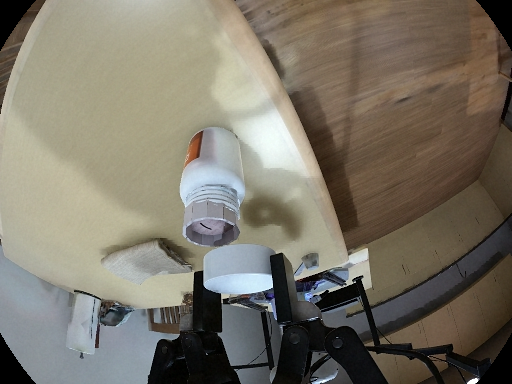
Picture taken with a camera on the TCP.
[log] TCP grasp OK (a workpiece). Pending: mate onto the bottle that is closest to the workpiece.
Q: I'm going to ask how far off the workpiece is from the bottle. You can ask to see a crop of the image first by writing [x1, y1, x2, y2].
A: [150, 170, 320, 340]
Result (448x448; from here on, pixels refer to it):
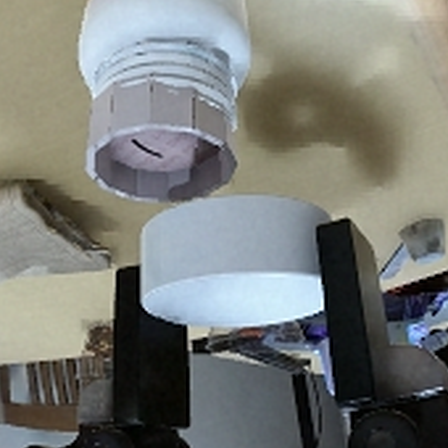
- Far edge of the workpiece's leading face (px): [234, 268]
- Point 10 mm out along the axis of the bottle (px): [161, 204]
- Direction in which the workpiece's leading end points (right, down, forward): [-0.10, -0.74, 0.66]
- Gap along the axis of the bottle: 19 mm
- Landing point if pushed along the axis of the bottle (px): [231, 165]
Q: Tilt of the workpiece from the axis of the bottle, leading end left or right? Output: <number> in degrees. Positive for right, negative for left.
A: +1
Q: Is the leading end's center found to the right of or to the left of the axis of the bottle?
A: Right
